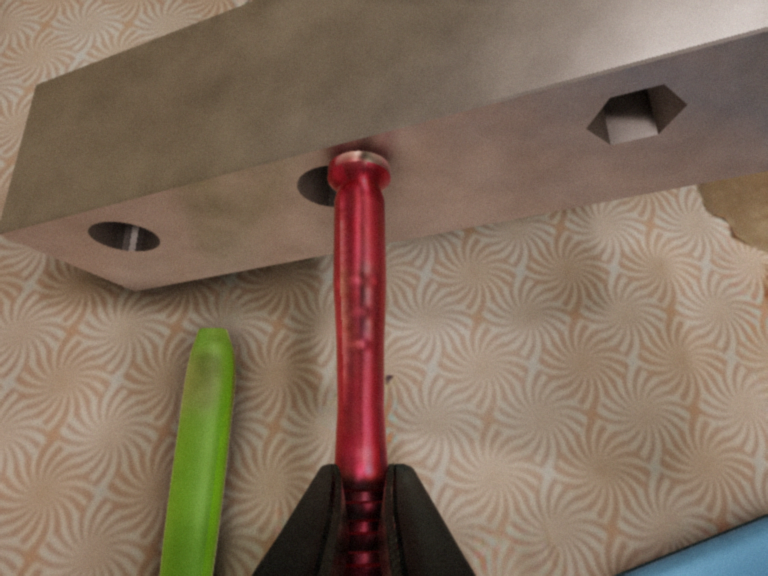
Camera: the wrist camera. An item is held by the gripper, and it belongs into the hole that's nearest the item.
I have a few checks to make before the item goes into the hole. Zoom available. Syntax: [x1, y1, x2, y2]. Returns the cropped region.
[210, 40, 560, 390]
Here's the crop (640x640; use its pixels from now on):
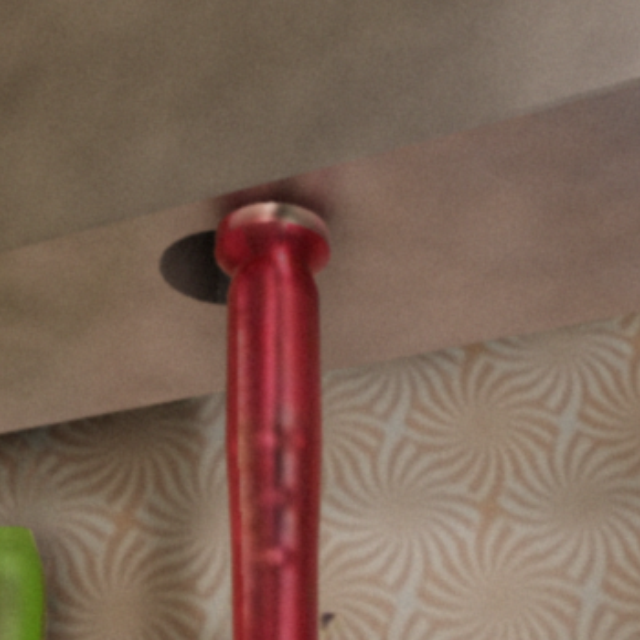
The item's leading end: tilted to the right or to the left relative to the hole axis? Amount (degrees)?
0°
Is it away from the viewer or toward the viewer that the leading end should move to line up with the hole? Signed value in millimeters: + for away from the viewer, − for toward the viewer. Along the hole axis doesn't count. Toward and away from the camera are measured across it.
10.2
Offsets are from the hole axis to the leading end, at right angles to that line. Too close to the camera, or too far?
Too close.
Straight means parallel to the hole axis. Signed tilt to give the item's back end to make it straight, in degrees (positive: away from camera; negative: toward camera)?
+2°
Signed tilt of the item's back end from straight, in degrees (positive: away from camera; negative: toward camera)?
-2°
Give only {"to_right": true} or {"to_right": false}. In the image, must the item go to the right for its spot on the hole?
{"to_right": false}
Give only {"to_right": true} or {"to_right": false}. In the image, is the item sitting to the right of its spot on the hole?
{"to_right": true}
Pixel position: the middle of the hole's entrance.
(231, 269)
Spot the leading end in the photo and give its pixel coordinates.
(272, 230)
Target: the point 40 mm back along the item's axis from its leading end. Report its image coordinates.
(274, 557)
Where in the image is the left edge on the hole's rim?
(159, 268)
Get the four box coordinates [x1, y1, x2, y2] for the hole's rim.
[159, 229, 302, 305]
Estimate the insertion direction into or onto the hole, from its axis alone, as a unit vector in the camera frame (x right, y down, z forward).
[-0.02, -0.93, 0.36]
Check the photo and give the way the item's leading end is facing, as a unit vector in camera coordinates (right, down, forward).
[-0.02, -0.92, 0.39]
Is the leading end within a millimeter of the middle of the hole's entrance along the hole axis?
Yes
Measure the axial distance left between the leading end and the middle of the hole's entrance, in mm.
0.8 mm
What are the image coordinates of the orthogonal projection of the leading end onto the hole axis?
(230, 275)
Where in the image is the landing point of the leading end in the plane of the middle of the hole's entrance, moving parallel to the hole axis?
(272, 224)
